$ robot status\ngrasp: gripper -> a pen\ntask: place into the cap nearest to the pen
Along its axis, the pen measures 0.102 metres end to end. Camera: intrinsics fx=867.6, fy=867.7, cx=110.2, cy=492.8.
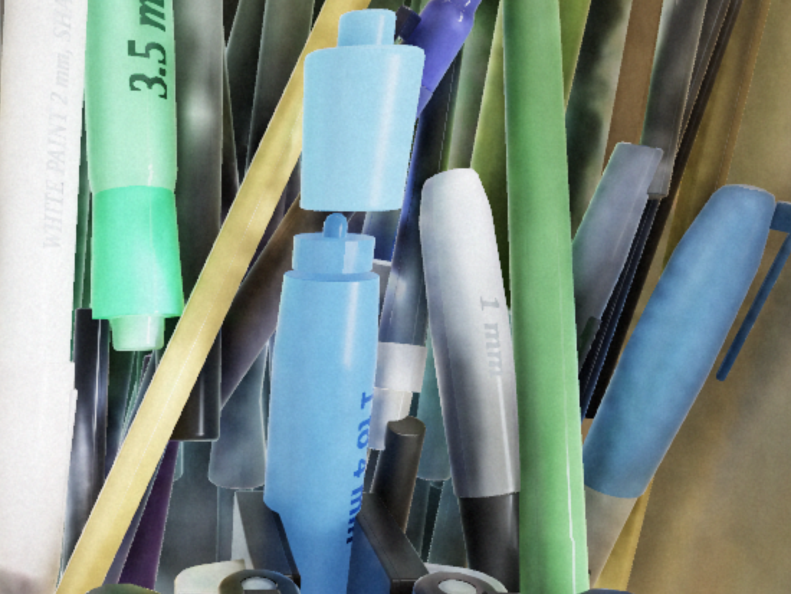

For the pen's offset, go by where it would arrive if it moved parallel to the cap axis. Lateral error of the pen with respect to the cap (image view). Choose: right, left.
Left
